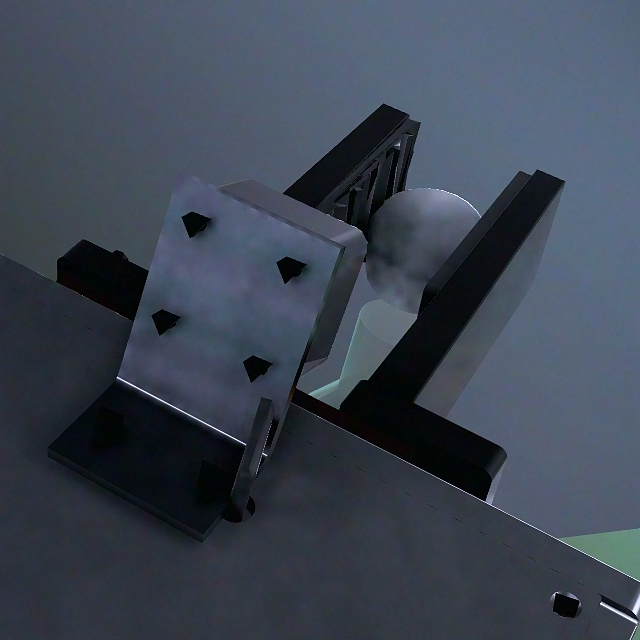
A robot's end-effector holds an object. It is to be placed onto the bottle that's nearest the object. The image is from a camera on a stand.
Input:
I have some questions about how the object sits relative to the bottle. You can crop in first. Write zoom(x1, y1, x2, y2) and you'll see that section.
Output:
zoom(330, 210, 540, 420)
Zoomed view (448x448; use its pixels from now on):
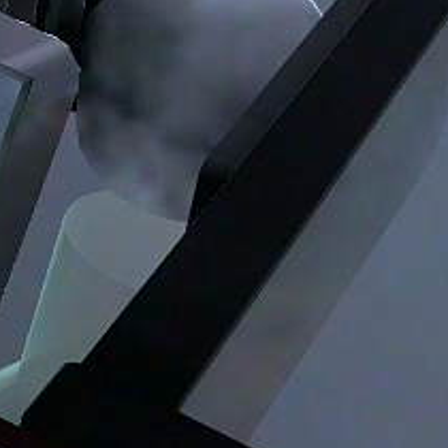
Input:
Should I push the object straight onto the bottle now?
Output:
Not yet. Tilt the object's top 6 deg to the right and 26 deg away from the viewer, pivoting on its lower end. Shift the object 0.6 mm to the right. Then push it straight on.
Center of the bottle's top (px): (165, 245)
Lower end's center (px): (197, 130)
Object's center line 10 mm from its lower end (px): (206, 68)
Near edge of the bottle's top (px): (149, 296)
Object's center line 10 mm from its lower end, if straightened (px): (224, 44)
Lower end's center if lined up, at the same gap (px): (202, 133)
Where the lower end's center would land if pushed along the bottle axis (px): (160, 242)
